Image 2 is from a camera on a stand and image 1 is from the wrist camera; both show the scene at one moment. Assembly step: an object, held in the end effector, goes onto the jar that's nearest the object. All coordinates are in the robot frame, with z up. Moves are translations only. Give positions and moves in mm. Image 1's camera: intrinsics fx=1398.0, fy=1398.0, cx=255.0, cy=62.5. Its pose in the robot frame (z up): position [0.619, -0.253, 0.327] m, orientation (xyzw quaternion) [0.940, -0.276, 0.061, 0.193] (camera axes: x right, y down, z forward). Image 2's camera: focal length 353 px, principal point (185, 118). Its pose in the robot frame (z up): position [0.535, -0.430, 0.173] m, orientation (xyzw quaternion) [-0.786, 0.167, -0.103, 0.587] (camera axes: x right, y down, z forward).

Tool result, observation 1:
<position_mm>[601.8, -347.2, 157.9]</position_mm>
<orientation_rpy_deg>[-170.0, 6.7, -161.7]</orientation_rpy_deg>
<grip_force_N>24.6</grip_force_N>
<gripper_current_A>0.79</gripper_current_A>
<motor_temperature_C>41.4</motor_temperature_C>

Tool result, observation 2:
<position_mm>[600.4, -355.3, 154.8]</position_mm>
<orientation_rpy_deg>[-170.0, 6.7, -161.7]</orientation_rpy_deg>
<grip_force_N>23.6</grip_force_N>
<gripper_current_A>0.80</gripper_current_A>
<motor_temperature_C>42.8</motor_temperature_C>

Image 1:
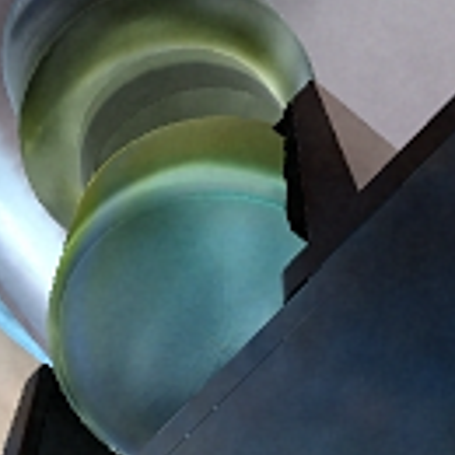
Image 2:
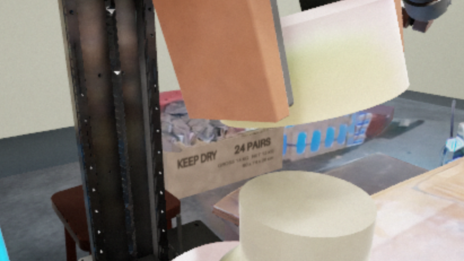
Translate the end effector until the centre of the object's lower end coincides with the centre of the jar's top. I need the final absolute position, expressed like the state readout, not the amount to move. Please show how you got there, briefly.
Now at [600.4, -355.3, 154.8]
Move by [0.2, -2.2, -29.6]
x: 600.4 + 0.2 = 600.6
y: -355.3 - 2.2 = -357.5
z: 154.8 - 29.6 = 125.2
Answer: [600.6, -357.5, 125.2]

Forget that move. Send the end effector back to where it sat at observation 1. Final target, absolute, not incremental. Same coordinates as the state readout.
[601.8, -347.2, 157.9]

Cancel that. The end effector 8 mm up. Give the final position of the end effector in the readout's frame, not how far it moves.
[600.4, -355.3, 162.8]
